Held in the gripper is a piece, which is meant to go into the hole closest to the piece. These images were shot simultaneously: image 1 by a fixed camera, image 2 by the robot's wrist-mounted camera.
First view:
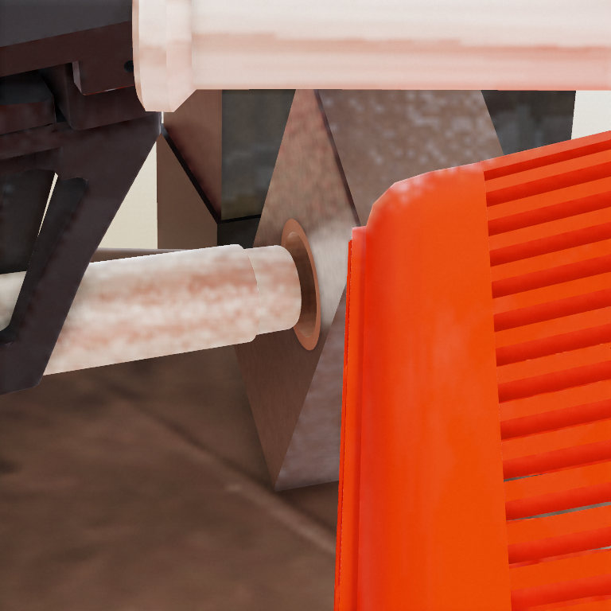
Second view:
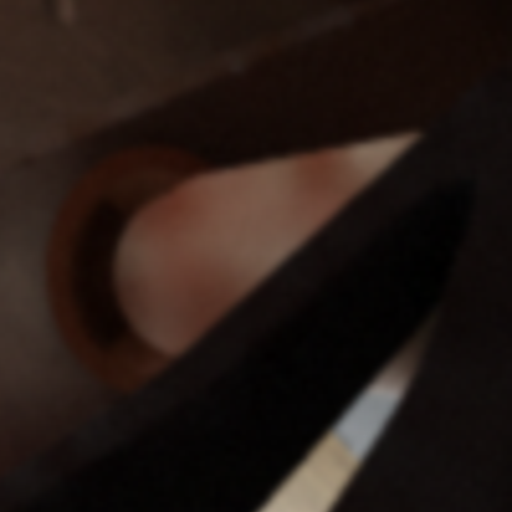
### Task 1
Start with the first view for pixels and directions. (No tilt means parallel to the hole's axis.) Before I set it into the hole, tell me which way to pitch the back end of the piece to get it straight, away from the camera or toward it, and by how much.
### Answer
Away from the camera by 4°

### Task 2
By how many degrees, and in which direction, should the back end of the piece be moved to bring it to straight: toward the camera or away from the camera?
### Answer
4°, away from the camera

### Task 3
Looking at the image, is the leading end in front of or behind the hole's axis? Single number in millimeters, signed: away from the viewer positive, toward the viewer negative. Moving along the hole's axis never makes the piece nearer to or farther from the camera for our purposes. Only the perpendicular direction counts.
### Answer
1.8

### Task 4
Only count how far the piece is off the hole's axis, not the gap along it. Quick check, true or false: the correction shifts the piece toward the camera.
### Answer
True
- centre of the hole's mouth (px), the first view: (300, 284)
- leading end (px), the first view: (286, 286)
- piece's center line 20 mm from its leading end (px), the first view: (202, 298)
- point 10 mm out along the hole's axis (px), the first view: (257, 291)
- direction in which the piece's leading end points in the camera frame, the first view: [0.93, -0.14, 0.34]
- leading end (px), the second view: (185, 273)
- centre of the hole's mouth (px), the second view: (160, 272)
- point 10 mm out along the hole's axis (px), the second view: (205, 271)
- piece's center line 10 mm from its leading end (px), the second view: (226, 272)
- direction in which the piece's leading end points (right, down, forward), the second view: [-0.61, 0.13, 0.78]
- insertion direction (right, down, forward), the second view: [-0.67, 0.12, 0.73]
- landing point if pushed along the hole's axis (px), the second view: (173, 273)
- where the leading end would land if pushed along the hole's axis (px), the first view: (298, 284)

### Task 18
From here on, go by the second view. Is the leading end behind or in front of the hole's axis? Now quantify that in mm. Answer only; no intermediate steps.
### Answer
behind, 1.7 mm

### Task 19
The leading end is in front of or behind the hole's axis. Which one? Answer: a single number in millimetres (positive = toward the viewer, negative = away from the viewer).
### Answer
-1.7
